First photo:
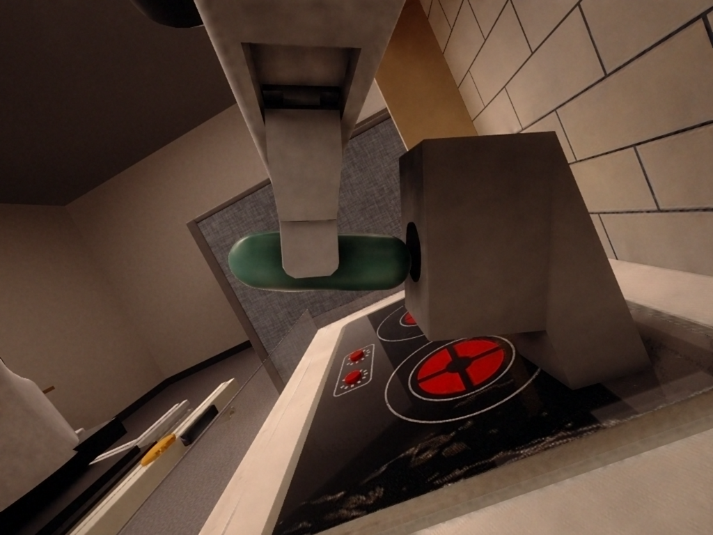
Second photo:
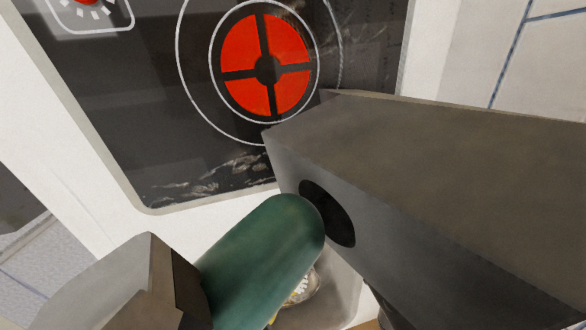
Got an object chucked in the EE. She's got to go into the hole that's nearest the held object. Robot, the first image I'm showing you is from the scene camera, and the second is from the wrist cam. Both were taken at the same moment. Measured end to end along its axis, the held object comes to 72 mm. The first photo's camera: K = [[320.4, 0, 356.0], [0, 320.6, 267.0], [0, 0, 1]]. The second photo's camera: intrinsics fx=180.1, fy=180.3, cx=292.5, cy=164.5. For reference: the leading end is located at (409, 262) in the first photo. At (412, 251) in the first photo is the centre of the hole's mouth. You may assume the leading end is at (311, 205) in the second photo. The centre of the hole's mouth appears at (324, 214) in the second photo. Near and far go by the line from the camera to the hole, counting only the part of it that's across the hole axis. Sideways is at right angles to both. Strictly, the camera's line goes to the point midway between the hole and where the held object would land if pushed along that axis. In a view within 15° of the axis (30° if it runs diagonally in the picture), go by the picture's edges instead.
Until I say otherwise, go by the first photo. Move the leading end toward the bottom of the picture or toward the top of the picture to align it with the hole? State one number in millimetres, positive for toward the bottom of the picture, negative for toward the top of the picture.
-4.4
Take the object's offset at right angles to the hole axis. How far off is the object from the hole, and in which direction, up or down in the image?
4.4 mm down
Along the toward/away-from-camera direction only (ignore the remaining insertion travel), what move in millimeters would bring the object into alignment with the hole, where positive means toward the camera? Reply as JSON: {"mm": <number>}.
{"mm": 2.1}
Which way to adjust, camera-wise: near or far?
Near.
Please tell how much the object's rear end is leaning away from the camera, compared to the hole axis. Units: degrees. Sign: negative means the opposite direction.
-6.2
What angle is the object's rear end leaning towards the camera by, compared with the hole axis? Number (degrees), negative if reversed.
6.2
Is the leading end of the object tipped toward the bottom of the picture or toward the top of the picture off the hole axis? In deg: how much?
5.3° down
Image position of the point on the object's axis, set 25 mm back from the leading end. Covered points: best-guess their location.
(350, 261)
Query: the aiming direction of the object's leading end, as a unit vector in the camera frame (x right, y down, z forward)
[0.99, 0.01, 0.16]
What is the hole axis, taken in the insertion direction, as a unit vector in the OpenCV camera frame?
[0.99, -0.08, 0.06]
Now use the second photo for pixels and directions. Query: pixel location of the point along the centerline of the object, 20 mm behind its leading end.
(265, 253)
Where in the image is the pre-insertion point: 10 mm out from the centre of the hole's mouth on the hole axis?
(300, 234)
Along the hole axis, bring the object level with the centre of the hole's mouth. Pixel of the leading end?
(313, 203)
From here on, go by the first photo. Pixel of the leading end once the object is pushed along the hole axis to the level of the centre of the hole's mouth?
(412, 261)
